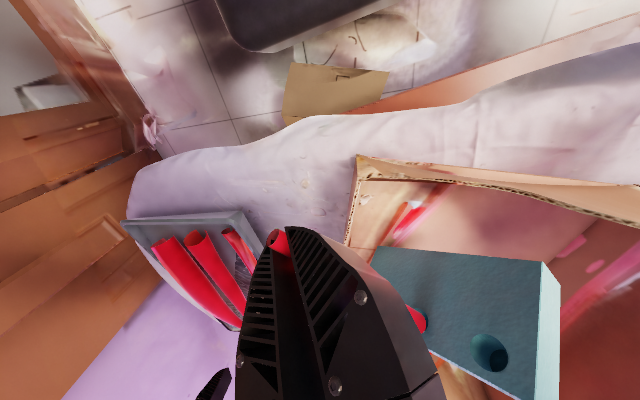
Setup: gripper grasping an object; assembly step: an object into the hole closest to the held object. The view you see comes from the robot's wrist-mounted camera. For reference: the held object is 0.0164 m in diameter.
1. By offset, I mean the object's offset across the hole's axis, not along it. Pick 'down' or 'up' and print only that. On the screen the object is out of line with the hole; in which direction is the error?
down

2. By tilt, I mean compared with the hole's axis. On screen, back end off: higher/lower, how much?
Lower, 1.7°

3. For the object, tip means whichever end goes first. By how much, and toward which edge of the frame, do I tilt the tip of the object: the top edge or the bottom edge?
1.7° toward the bottom edge

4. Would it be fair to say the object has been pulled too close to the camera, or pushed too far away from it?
pulled

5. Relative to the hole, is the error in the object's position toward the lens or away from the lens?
Toward the lens

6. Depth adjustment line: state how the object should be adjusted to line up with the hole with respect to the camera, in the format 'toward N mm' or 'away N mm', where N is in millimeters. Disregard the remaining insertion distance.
away 2.1 mm

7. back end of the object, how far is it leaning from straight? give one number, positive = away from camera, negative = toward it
-7.8°

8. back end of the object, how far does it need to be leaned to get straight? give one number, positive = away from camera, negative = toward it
+7.8°

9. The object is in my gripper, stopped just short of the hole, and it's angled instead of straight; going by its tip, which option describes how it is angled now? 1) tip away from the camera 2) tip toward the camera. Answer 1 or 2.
1
